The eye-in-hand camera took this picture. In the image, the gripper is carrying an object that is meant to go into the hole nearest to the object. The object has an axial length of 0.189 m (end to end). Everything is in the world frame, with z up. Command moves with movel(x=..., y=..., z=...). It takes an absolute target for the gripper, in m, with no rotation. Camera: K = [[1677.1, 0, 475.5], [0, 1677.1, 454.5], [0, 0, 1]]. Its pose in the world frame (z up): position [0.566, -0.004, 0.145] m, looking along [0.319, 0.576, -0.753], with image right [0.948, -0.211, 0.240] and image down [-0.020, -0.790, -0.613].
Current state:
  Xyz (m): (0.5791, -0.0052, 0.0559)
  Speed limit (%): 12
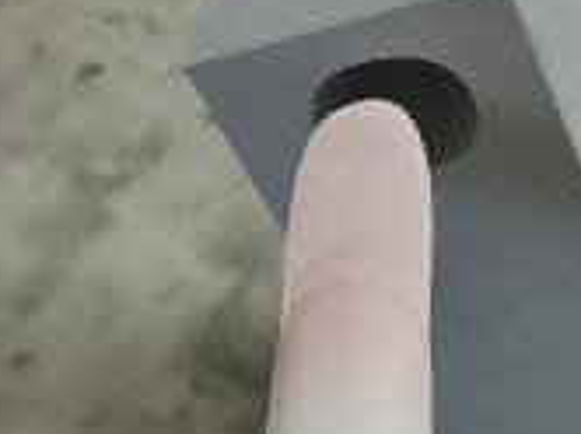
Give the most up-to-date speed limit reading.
12%
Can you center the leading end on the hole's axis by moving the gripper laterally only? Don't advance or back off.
movel(x=0.5814, y=-0.0059, z=0.0566)
